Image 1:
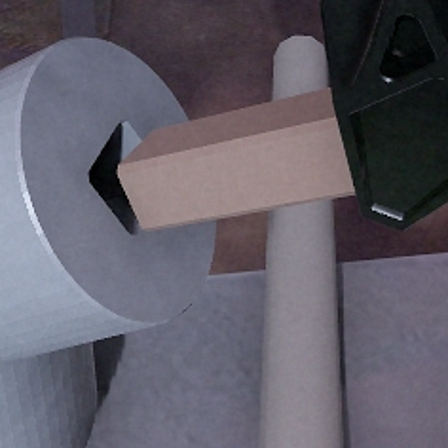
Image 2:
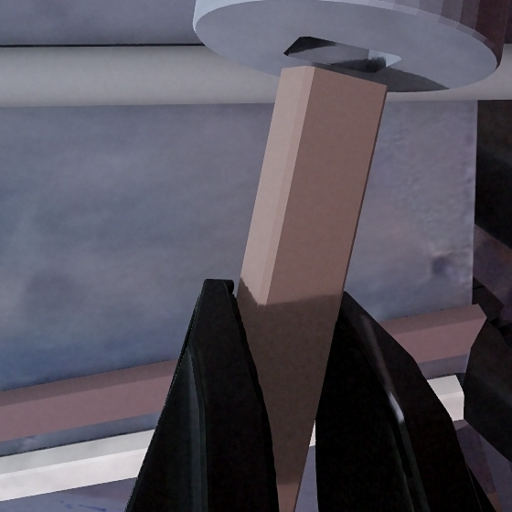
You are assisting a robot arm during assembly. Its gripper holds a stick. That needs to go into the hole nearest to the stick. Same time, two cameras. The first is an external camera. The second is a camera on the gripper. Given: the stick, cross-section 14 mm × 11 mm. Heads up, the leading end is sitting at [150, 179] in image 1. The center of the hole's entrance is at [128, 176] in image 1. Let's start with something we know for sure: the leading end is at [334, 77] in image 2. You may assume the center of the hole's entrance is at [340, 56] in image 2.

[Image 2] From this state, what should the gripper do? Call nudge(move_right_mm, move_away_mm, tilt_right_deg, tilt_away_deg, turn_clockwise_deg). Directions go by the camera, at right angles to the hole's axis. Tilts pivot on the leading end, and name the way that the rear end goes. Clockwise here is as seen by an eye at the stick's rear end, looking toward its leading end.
nudge(0.4, -1.8, 3, -6, -11)
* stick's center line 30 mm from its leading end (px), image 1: [334, 140]
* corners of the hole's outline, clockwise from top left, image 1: [123, 115], [167, 175], [134, 240], [85, 176]
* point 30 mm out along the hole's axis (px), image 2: [308, 253]
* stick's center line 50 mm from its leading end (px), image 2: [269, 383]
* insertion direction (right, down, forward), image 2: [0.16, -0.99, 0.01]
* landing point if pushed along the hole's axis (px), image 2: [337, 59]
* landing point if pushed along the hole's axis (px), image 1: [135, 184]
